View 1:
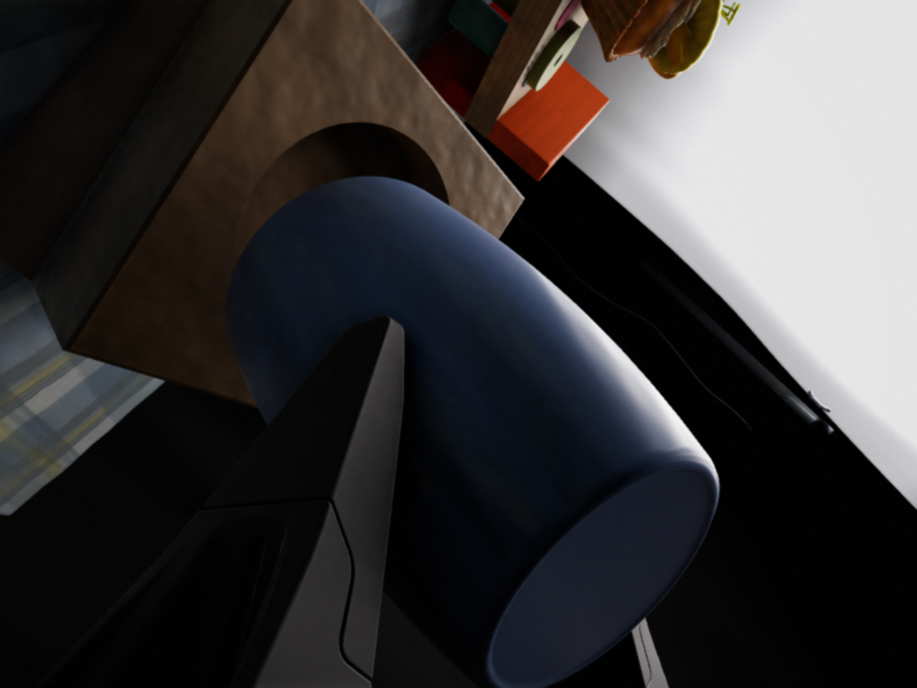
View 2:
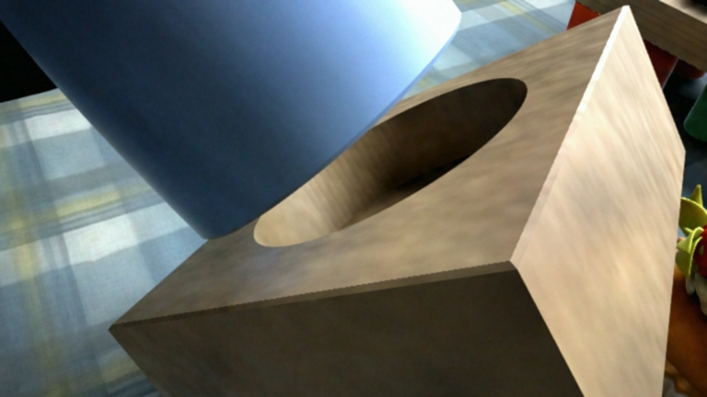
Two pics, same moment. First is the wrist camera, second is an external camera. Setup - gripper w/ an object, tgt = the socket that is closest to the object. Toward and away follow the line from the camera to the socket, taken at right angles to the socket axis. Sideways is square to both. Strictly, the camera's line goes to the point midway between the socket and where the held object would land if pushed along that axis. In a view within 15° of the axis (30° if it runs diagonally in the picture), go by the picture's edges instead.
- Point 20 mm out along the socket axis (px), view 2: [343, 87]
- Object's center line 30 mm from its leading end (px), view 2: [237, 21]
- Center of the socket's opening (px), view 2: [382, 155]

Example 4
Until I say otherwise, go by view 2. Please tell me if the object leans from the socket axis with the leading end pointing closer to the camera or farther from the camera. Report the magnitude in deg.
0 degrees
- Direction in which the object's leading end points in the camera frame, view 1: [-0.51, -0.47, 0.72]
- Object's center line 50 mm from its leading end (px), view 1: [442, 395]
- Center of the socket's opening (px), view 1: [356, 252]

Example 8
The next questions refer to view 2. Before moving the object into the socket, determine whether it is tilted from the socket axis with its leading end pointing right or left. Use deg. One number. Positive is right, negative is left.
10

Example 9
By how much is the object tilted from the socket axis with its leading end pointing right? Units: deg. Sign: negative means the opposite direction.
10
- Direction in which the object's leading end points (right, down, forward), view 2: [0.64, 0.72, 0.27]
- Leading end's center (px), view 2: [327, 125]
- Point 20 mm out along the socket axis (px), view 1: [392, 274]
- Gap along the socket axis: 0.015 m

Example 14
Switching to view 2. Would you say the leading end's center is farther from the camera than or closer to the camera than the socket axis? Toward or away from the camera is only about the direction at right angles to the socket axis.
Closer

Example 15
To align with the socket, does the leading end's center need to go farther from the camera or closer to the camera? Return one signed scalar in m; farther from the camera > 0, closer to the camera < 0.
0.010
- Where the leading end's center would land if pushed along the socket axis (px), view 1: [334, 286]
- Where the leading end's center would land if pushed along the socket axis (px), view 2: [360, 180]
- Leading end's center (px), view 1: [361, 305]

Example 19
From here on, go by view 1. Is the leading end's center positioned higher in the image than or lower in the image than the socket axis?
Lower

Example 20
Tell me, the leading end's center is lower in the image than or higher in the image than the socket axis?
Lower
